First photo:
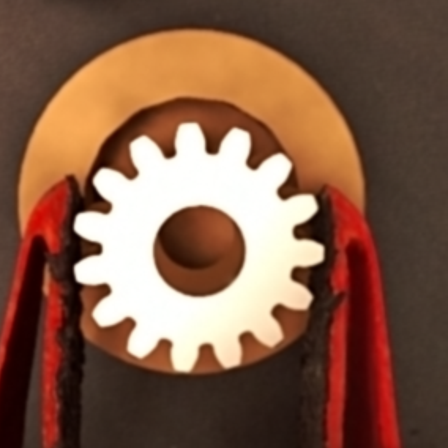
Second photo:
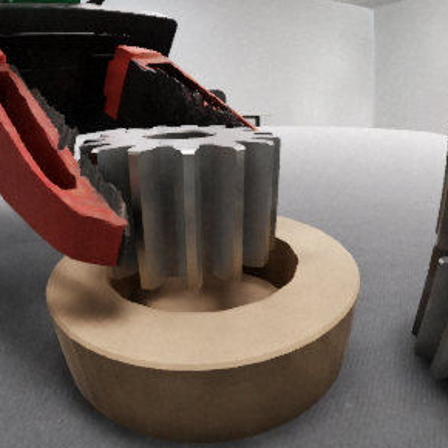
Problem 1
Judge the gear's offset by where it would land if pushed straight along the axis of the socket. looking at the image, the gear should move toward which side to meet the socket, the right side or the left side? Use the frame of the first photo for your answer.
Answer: the left side
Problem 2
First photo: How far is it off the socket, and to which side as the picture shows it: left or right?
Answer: 1 mm to the right
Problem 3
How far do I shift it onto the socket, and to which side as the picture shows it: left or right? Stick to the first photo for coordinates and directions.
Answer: 1 mm to the left
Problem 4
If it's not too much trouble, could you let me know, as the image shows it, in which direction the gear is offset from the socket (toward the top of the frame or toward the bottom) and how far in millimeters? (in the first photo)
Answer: Toward the bottom of the frame, 5 mm
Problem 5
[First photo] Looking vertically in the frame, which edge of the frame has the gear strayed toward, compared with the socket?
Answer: The bottom edge
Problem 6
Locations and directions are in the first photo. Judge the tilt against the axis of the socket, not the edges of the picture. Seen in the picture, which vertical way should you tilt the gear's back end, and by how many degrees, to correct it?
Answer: Down, 2°
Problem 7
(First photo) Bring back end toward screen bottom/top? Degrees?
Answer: Toward screen bottom, 2°
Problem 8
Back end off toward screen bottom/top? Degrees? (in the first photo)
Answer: Toward screen top, 2°
